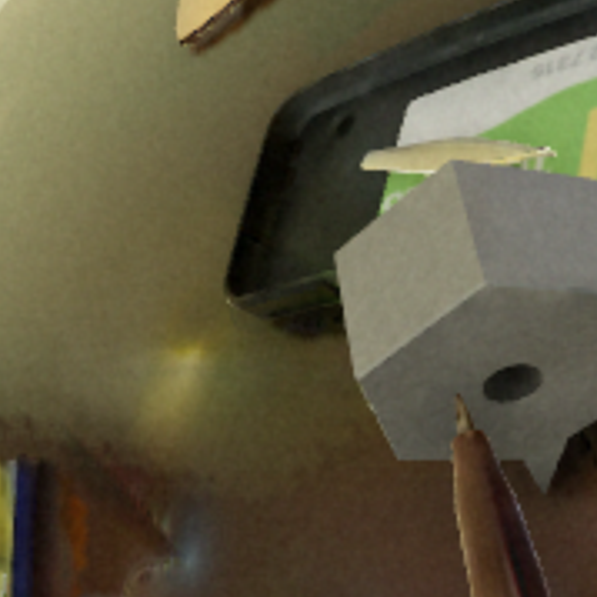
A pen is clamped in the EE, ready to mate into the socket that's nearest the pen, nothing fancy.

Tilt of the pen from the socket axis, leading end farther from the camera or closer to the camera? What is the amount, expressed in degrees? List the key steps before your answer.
If it were straight, the pen would be seen about 56° from end-on
It's seen about 57° from end-on
Its tail end leans 57 - 56 = 1° farther from the camera, so its leading end points closer to the camera
Answer: 1° closer
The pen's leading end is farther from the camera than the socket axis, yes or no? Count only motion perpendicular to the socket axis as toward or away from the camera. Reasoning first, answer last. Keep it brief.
Leading end at [457, 395], socket at [512, 383]
Gap along the axis ≈ 2.3 mm
Pushed straight in, it lands at [454, 383]
Its miss has a component of 15.4 px closer to the camera
Scale that way ≈ 3.51 px/mm
Offset = 15.4 / 3.51 = 4.4 mm
Answer: no
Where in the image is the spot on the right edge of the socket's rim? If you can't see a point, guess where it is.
[543, 375]
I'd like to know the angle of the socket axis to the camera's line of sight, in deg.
56
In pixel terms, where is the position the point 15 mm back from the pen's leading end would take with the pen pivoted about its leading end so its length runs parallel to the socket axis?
[478, 476]
